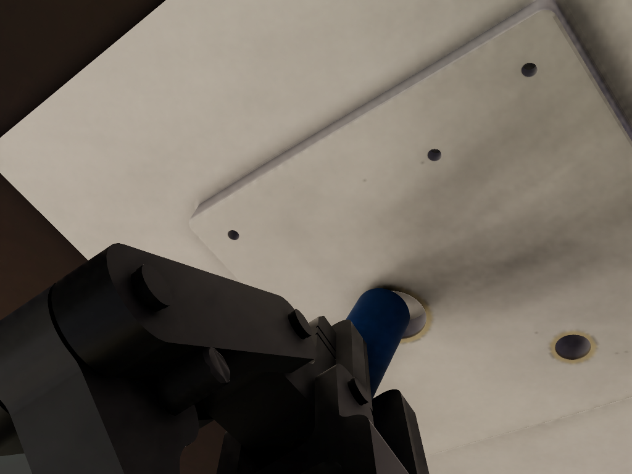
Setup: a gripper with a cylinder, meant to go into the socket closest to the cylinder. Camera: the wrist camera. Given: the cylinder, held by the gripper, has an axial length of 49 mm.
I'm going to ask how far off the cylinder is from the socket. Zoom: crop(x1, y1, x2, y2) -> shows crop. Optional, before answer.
crop(320, 220, 490, 390)
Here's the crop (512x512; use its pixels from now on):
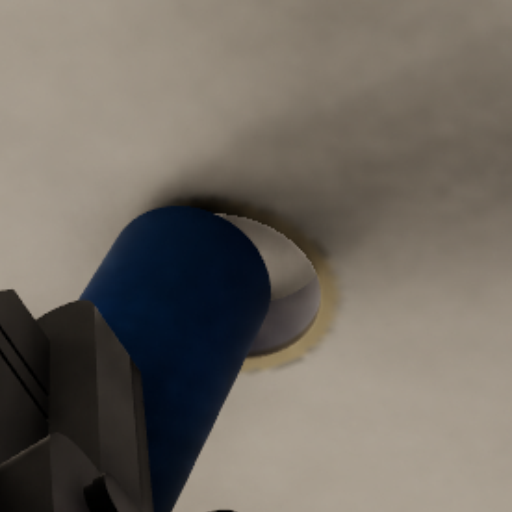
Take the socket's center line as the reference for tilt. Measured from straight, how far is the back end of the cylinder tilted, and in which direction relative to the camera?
8°, toward the camera
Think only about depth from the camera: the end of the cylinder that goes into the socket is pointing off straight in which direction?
Away from the camera
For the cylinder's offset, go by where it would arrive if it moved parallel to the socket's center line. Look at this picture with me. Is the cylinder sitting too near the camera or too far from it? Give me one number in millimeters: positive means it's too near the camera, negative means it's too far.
+2.9 mm
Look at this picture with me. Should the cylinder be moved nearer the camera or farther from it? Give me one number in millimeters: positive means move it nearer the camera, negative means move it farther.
-2.9 mm
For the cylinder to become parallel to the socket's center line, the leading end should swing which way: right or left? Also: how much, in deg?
Left, 9 deg
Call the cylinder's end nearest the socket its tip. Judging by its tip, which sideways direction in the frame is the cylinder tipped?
Right
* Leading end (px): (190, 277)
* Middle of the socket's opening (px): (224, 288)
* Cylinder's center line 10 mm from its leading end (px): (160, 334)
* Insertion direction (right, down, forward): [0.22, -0.57, 0.79]
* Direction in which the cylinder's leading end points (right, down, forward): [0.35, -0.42, 0.84]
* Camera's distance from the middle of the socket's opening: 21.3 cm
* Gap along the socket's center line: 2.8 mm
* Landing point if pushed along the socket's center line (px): (195, 258)
